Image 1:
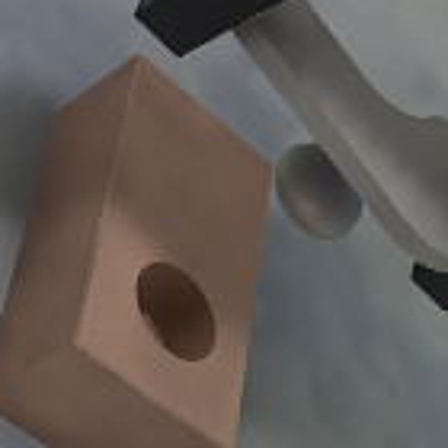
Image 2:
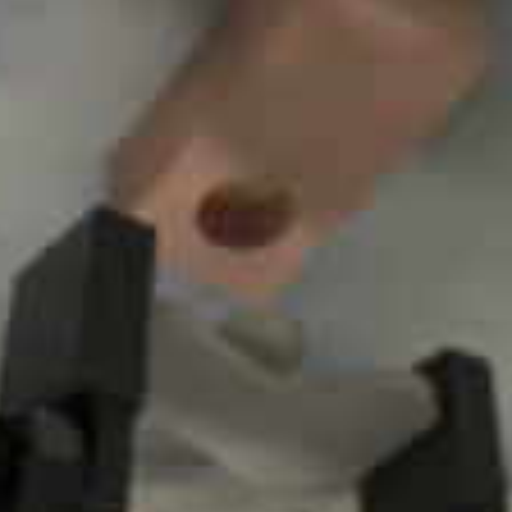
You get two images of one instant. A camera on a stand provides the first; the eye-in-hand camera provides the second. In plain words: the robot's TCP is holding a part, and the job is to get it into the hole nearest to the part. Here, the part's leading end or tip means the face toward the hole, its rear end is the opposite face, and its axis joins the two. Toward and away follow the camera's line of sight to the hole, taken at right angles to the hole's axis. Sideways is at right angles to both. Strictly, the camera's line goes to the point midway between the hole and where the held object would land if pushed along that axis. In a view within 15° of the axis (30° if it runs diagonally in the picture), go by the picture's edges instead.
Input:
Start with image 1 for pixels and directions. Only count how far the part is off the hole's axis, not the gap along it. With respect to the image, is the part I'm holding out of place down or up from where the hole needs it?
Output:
up
